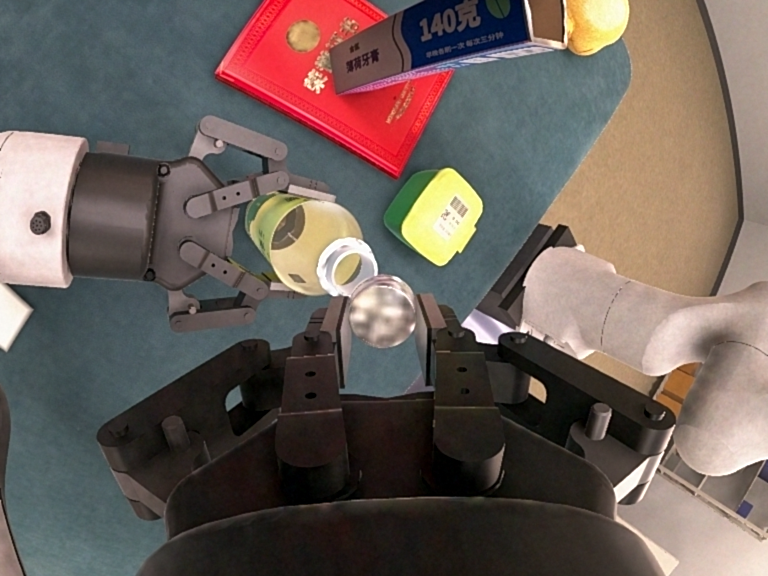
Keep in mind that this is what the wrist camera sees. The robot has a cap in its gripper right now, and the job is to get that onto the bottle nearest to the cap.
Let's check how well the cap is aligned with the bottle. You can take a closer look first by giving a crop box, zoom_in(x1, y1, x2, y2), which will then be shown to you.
zoom_in(290, 220, 440, 370)
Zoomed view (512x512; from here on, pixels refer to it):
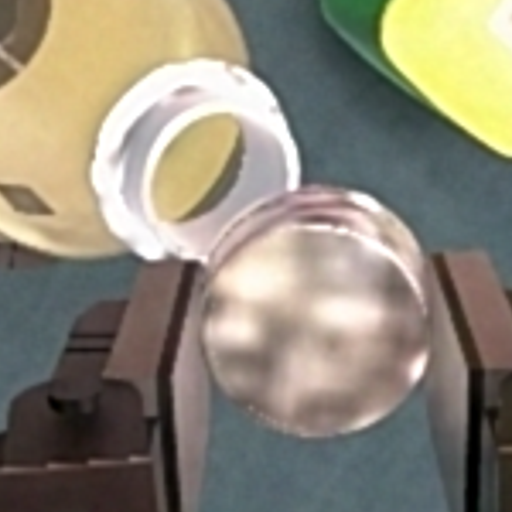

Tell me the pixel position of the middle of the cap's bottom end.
[315, 296]

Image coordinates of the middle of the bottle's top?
[222, 184]

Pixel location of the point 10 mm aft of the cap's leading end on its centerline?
[316, 325]

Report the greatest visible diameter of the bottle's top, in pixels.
172 px

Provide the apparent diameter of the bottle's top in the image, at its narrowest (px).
151 px

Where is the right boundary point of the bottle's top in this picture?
[300, 172]

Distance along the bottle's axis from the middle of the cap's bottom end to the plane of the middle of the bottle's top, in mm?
35 mm

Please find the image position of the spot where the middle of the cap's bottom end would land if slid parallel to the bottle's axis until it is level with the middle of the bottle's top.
[205, 214]

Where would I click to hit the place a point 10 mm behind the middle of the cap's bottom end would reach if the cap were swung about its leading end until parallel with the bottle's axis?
[354, 324]

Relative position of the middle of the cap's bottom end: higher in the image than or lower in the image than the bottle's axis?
lower

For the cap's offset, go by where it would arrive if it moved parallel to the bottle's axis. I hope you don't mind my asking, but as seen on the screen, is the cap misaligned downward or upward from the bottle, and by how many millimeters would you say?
Downward, 4 mm

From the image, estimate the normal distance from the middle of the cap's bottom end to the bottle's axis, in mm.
5 mm
